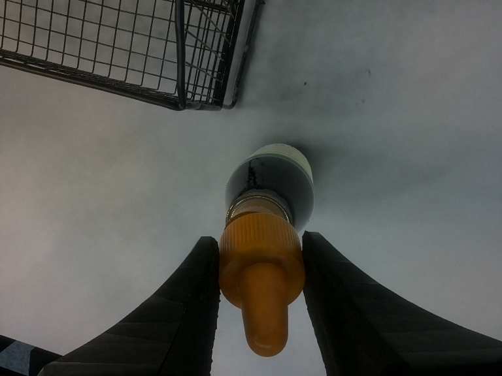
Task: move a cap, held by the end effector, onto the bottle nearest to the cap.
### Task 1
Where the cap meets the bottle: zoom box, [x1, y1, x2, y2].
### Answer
[150, 136, 390, 376]
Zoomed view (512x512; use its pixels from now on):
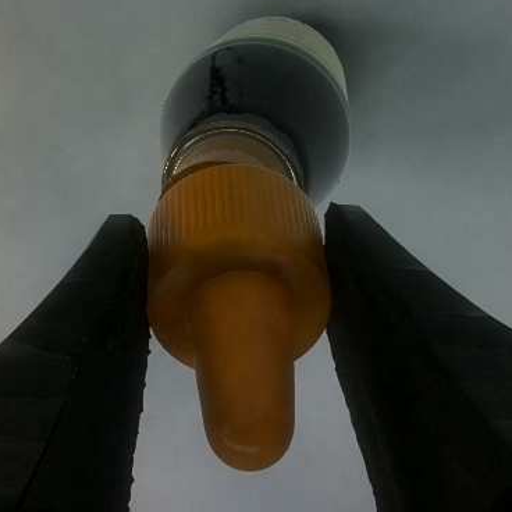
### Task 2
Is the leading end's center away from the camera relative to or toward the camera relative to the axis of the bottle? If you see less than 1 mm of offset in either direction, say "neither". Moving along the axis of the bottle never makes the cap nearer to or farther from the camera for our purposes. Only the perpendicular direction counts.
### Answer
Toward
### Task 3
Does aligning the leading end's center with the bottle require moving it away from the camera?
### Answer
Yes
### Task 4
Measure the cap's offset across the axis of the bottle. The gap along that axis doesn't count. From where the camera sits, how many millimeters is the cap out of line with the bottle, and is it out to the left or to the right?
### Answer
3.5 mm, to the right
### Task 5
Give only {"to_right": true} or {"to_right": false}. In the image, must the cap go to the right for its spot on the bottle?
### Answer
{"to_right": false}
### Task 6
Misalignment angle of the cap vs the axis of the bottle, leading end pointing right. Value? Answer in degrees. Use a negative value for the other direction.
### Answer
-14
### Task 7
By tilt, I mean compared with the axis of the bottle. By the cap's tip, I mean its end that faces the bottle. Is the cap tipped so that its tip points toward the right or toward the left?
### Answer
Its tip points toward the left.
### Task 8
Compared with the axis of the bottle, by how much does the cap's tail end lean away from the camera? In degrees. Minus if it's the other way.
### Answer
+9
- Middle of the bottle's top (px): (218, 222)
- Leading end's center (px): (233, 236)
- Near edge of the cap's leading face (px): (263, 165)
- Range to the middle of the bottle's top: 13.7 cm
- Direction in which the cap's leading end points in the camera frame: [-0.03, -0.43, 0.90]
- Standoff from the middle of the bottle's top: 7.7 mm
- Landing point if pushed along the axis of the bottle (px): (238, 221)
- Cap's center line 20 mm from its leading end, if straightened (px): (217, 286)
